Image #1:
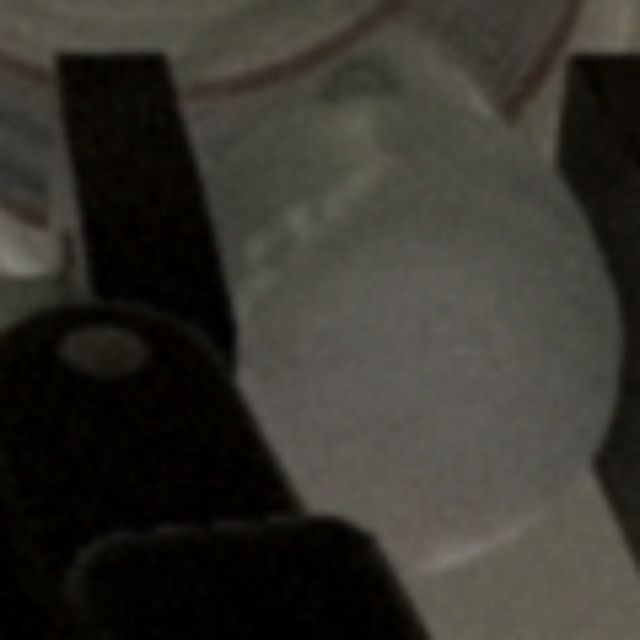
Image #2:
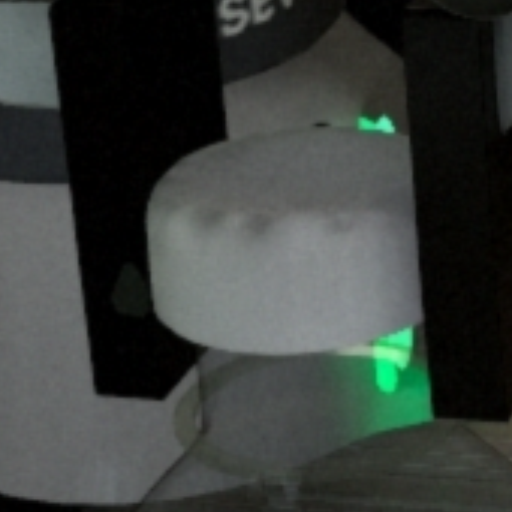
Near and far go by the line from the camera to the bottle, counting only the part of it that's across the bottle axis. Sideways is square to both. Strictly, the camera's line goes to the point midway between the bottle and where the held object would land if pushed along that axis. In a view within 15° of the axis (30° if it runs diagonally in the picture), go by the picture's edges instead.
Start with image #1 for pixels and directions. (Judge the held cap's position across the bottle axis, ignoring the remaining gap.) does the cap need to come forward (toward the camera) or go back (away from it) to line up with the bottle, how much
forward, 1.9 mm

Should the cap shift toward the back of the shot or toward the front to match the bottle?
Toward the front

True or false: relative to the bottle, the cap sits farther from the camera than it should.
True
